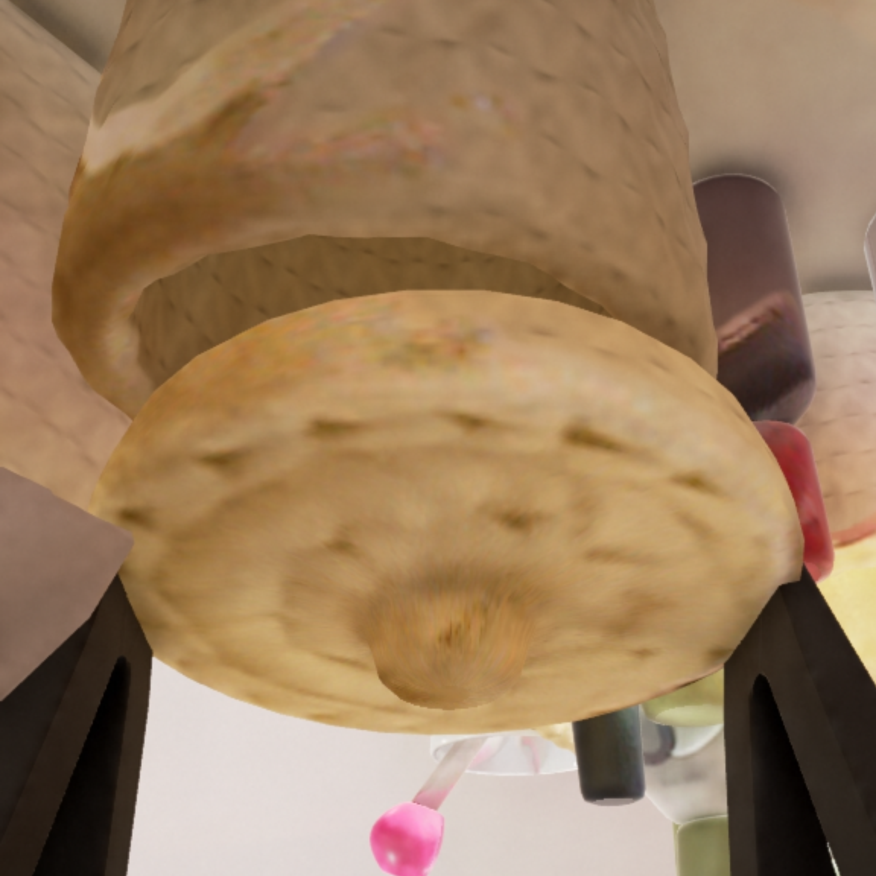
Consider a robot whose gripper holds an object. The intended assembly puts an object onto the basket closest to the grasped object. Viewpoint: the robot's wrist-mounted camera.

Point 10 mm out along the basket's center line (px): [400, 473]
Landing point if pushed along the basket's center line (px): [451, 403]
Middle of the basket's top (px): [403, 402]
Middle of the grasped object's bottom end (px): [449, 501]

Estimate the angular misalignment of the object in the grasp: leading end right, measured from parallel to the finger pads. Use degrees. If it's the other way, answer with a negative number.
0
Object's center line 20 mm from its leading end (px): [448, 658]

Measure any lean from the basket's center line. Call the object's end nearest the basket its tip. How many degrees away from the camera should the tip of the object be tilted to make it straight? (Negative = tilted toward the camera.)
-6°
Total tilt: 6 deg
